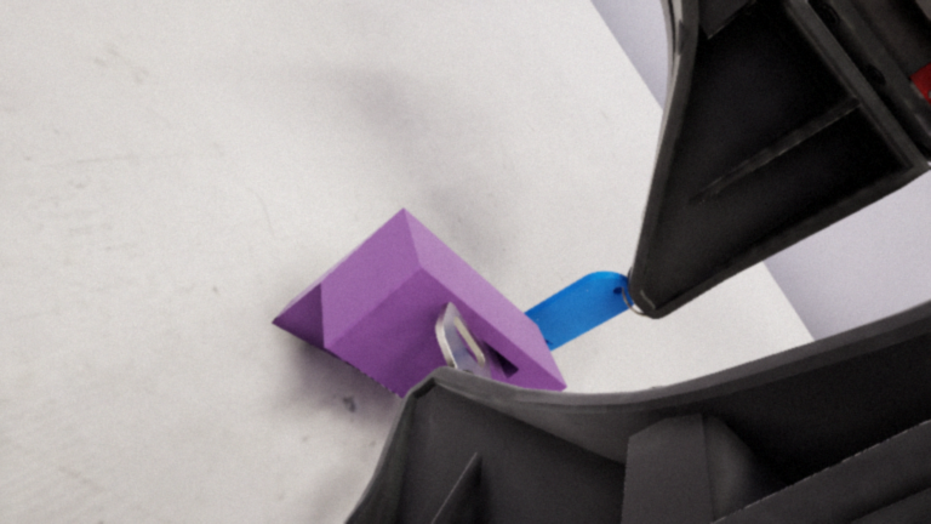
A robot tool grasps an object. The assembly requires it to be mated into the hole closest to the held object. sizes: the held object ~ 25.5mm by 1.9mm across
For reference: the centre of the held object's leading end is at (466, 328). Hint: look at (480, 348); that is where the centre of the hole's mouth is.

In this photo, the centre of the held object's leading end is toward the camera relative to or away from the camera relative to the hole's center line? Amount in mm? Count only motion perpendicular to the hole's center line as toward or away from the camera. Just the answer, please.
Toward, 9.0 mm
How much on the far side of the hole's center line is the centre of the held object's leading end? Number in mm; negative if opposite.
-9.0
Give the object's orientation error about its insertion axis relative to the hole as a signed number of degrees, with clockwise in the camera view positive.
12°
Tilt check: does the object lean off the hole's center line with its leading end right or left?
Right
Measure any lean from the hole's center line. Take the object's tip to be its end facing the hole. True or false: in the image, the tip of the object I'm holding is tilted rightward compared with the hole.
True
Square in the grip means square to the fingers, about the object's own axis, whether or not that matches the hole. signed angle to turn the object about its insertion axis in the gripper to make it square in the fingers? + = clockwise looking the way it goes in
-15°
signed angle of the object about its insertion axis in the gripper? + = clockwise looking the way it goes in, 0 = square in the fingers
+15°
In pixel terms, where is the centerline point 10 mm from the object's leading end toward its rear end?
(466, 356)
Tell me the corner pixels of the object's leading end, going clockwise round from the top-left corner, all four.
(443, 301), (450, 298), (489, 355), (482, 357)
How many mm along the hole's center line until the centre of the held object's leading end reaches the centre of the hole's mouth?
1.3 mm
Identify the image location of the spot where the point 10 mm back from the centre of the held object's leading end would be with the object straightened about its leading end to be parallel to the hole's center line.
(475, 355)
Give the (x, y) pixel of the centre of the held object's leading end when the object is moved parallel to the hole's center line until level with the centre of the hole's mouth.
(465, 325)
